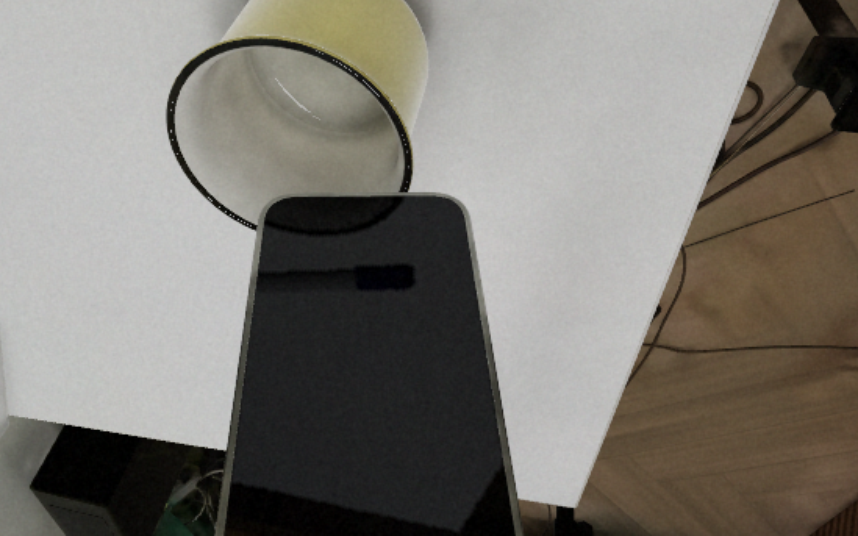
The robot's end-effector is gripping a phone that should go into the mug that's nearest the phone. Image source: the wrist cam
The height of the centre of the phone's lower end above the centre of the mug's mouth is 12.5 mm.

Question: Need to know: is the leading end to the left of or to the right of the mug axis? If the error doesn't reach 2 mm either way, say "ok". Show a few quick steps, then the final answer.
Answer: Leading end at (364, 199), mug at (286, 155)
Gap along the axis ≈ 12.5 mm
Pushed straight in, it lands at (371, 177)
Its miss has a component of 87.0 px to the right
Scale that way ≈ 2.64 px/mm
Offset = 87.0 / 2.64 = 33.0 mm
=> right

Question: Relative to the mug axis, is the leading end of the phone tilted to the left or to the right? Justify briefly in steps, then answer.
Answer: Leading end at (364, 199)
50 mm back along its center line: (366, 311)
If it were straight, that would be at (331, 304)
The difference has a component of 35.1 px to the right
At about 3.17 px/mm, that's 35.1 / 3.17 = 11.1 mm
Its rear end leans asin(11.1 / 50) = 13° that way, so its leading end points to the left
=> left
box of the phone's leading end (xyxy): [280, 190, 447, 207]
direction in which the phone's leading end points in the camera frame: [-0.03, -0.73, 0.68]
